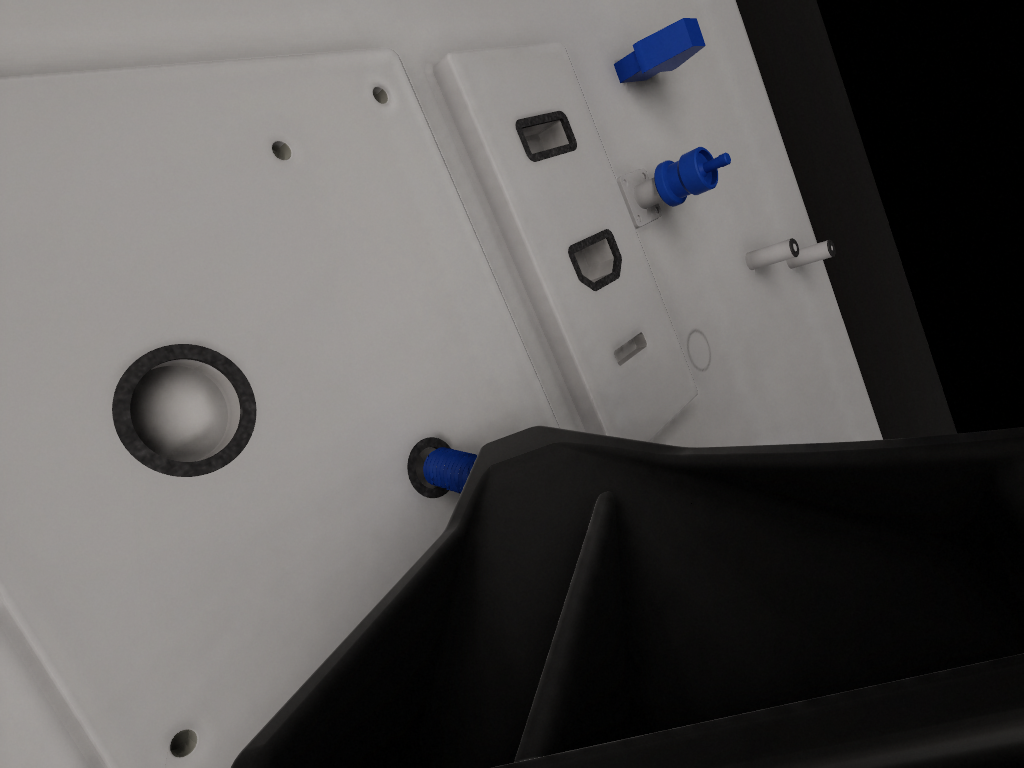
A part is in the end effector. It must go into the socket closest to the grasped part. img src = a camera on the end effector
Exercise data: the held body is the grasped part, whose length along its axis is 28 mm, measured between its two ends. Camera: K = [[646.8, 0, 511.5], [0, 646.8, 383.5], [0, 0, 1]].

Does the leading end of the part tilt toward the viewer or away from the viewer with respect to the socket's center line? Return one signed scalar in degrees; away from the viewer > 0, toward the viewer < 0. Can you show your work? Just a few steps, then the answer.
Leading end at (439, 466)
10 mm back along its center line: (467, 473)
If it were straight, that would be at (469, 463)
The difference has a component of 2.3 px toward the viewer
At about 3.99 px/mm, that's 2.3 / 3.99 = 0.6 mm
Its tail end leans asin(0.6 / 10) = 3° that way, so its leading end points away from the viewer
Final answer: +3

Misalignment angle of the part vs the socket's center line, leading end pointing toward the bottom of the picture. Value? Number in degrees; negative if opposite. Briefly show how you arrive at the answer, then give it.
Leading end at (439, 466)
10 mm back along its center line: (467, 473)
If it were straight, that would be at (469, 463)
The difference has a component of 10.5 px toward the bottom of the picture
At about 5.13 px/mm, that's 10.5 / 5.13 = 2.0 mm
Its tail end leans asin(2.0 / 10) = 12° that way, so its leading end points toward the top of the picture
Final answer: -12

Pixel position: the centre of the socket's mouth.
(433, 467)

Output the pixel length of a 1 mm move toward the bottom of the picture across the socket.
4.8

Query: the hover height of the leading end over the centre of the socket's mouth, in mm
2.4 mm

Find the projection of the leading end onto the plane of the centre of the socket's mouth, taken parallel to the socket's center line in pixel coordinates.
(432, 467)

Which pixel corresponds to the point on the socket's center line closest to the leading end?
(439, 466)

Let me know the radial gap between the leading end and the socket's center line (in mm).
0.1 mm
